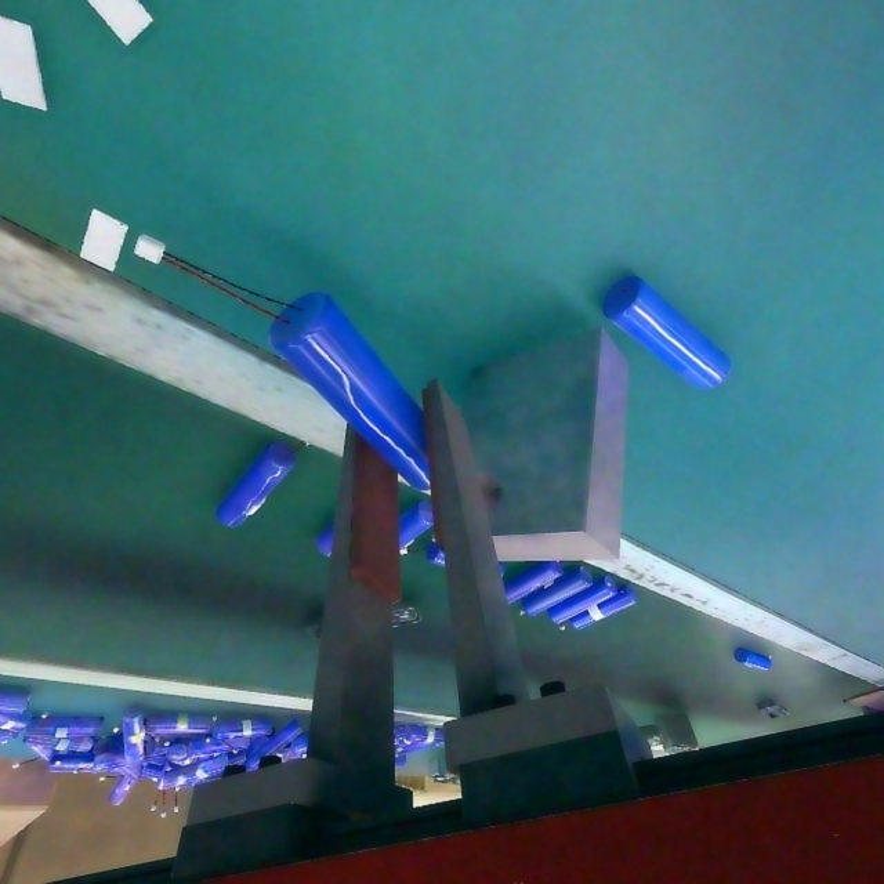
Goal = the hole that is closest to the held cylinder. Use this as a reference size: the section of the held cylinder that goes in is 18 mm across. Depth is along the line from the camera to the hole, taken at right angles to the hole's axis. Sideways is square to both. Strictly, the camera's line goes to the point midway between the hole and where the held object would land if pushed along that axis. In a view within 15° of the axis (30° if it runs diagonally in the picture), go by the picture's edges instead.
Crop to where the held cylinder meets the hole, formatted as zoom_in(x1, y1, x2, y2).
zoom_in(130, 260, 540, 670)
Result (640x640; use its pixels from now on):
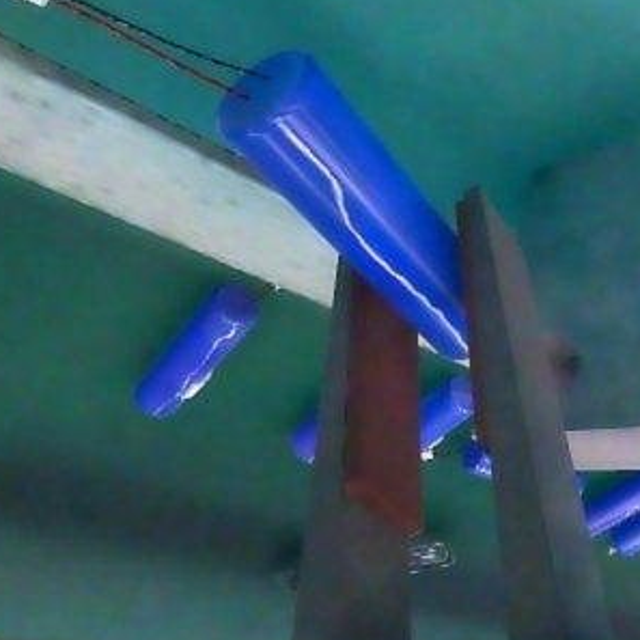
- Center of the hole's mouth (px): (542, 369)
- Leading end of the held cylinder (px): (472, 324)
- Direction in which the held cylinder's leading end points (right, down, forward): [0.46, 0.56, 0.69]
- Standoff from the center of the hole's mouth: 2.67 cm
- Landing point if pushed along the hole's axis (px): (547, 376)

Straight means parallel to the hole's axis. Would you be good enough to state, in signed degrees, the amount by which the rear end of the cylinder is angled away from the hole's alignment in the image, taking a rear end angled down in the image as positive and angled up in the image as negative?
-9.6°

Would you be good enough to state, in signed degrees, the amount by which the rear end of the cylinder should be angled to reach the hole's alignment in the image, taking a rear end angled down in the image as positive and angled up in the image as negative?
+9.6°

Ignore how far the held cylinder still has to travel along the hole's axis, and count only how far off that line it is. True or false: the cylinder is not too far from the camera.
True

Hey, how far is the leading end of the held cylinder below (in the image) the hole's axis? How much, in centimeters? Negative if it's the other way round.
0.07

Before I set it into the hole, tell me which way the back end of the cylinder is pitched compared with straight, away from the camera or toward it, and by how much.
Toward the camera by 7.3°

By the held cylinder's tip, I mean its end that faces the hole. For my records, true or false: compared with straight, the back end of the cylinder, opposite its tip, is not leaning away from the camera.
True
